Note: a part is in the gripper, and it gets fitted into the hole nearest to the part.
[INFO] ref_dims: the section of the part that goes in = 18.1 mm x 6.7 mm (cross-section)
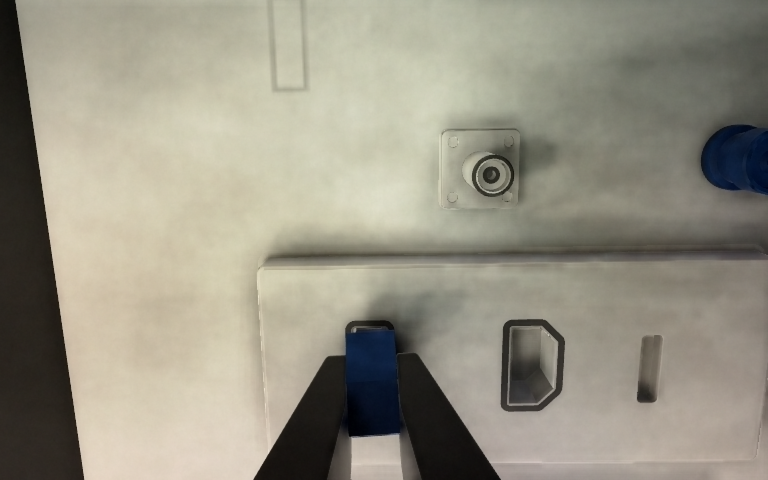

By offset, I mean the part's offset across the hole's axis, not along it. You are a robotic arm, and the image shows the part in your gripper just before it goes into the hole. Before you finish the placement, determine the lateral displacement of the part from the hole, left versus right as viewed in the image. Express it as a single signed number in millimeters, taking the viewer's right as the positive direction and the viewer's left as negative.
+1 mm
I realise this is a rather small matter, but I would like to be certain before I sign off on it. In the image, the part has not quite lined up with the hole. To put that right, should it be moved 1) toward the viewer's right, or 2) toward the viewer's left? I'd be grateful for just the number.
2
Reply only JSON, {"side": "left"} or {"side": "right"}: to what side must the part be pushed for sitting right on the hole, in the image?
{"side": "left"}
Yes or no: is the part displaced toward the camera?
Yes
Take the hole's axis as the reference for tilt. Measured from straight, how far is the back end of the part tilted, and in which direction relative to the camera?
10.6°, toward the camera
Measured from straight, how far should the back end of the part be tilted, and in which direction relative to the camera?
10.6°, away from the camera
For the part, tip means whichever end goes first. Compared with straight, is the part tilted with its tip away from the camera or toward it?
It's tilted with its tip away from the camera.
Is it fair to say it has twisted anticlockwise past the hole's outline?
Yes
